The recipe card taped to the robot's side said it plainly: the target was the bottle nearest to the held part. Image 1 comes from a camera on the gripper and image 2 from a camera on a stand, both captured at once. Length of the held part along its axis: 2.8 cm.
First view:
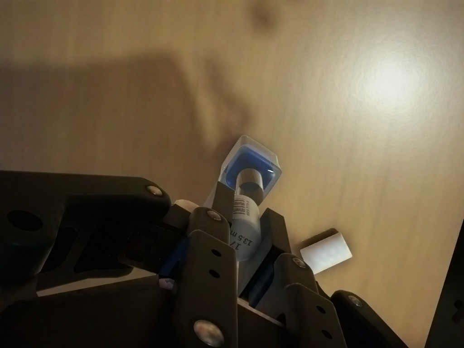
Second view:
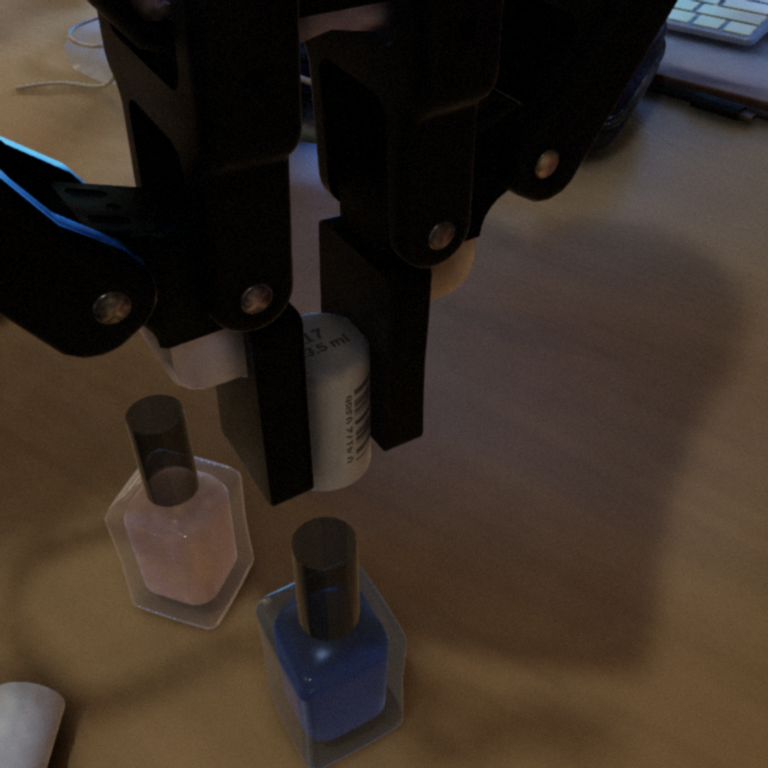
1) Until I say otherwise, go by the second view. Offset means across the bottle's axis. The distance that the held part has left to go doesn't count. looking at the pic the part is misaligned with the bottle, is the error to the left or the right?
to the right
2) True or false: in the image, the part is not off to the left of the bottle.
True
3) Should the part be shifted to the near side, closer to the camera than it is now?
Yes
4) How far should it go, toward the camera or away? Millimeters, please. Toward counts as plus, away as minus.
+5 mm
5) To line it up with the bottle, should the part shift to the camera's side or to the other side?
the camera's side
